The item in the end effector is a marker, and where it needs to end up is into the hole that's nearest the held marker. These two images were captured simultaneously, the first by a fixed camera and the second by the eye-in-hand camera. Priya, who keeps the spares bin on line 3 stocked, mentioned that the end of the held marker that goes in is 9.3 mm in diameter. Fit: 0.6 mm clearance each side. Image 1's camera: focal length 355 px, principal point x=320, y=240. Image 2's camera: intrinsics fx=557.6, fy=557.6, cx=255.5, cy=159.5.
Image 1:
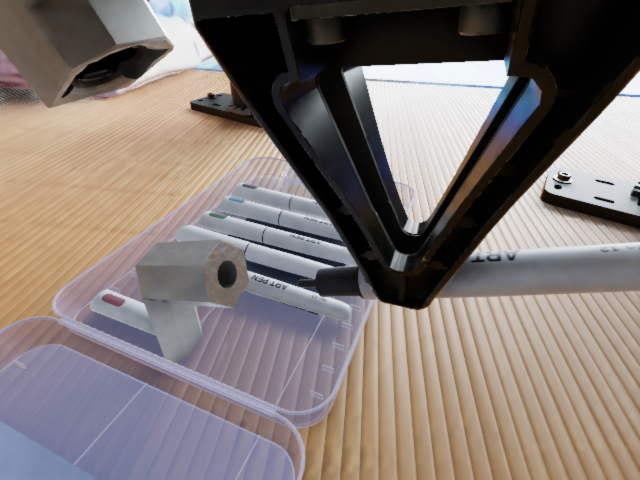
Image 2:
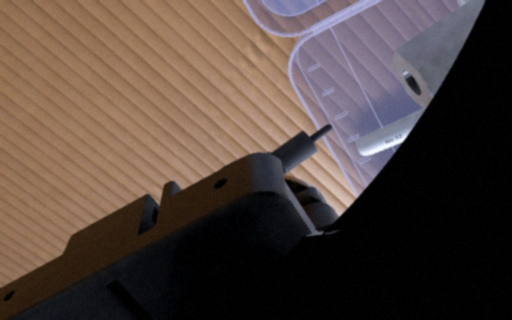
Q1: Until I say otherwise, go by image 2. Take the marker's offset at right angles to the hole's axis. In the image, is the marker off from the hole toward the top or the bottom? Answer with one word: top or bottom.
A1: top

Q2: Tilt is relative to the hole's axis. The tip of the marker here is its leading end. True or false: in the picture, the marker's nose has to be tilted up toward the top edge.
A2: False

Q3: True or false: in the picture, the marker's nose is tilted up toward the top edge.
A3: True

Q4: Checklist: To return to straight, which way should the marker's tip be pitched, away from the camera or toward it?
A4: The tip should be pitched 5° toward the camera.

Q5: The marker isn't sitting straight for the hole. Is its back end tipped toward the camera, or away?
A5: Toward
